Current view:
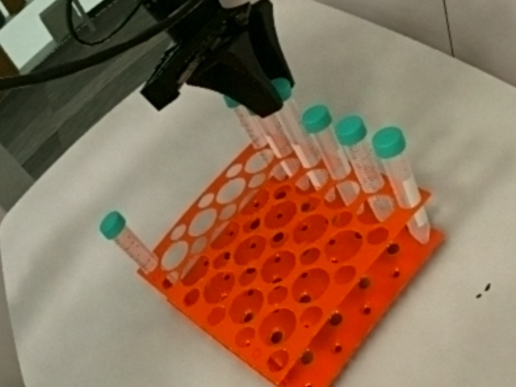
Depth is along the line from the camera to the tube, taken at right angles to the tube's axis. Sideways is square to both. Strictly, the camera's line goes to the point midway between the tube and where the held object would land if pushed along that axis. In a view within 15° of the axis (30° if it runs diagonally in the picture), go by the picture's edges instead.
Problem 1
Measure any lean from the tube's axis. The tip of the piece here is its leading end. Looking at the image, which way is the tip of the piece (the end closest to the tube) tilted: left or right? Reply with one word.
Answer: left
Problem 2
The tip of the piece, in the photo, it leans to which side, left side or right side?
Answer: left
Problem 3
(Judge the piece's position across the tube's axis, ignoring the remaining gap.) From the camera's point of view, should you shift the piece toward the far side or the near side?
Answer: The near side
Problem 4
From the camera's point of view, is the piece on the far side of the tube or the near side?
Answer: The far side
